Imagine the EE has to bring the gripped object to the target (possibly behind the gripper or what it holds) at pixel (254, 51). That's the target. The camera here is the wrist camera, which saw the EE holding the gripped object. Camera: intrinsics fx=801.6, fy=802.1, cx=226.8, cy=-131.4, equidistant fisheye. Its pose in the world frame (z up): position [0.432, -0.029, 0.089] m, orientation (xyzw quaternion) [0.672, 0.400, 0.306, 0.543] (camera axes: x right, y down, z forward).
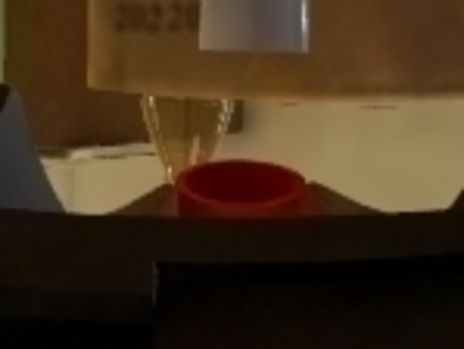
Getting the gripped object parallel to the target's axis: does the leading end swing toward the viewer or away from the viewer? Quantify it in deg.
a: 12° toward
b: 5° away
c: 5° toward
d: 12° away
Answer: d
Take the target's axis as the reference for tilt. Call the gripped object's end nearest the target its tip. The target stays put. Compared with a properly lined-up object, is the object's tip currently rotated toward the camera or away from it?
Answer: The tip is rotated 12° toward the camera.
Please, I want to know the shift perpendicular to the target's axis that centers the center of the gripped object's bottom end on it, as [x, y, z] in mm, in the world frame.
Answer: [0.1, 2.4, 0.0]
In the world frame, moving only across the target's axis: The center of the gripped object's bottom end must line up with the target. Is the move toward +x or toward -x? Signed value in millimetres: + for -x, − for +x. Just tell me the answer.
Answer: -0.1
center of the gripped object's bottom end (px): [240, 181]
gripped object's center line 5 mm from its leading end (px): [240, 203]
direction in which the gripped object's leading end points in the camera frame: [0.02, -1.00, 0.02]
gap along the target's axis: 26.8 mm
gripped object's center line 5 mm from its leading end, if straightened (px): [240, 204]
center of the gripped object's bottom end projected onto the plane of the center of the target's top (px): [243, 51]
